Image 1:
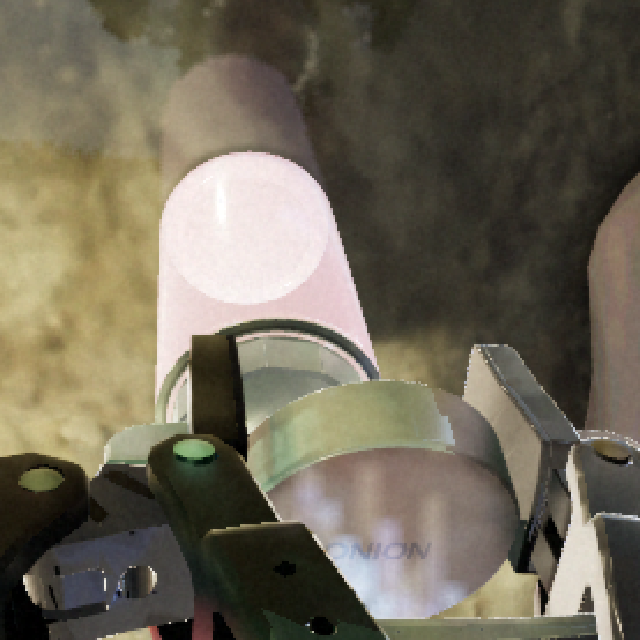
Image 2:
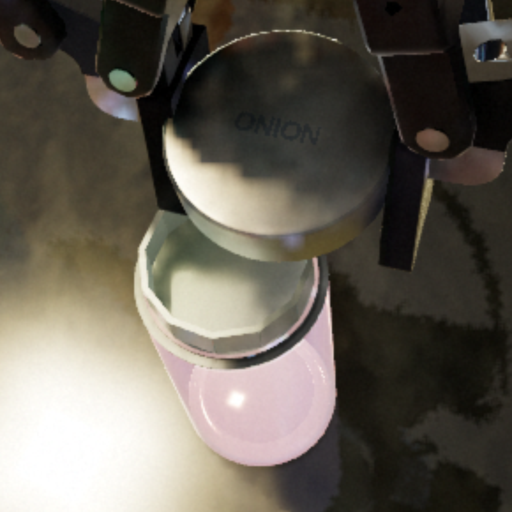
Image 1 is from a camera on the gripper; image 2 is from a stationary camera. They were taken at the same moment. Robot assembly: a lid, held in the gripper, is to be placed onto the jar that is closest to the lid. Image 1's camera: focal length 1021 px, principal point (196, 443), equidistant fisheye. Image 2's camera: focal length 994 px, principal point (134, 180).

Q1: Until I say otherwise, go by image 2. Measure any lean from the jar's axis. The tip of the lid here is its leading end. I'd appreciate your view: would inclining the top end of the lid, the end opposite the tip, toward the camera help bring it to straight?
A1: No

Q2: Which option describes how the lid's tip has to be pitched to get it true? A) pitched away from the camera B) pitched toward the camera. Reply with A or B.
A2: B

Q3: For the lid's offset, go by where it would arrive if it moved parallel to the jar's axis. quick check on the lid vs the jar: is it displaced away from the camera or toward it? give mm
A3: away from the camera, 6.9 mm

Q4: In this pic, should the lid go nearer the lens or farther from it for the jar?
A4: Nearer

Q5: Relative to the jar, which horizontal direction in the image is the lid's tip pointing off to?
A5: Right

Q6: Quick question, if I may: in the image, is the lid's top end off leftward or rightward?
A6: It is off 2° leftward.

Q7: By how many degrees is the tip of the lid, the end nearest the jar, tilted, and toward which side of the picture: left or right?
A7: 2° to the right

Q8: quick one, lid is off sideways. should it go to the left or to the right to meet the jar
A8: to the left

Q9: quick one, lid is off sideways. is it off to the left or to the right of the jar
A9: to the right
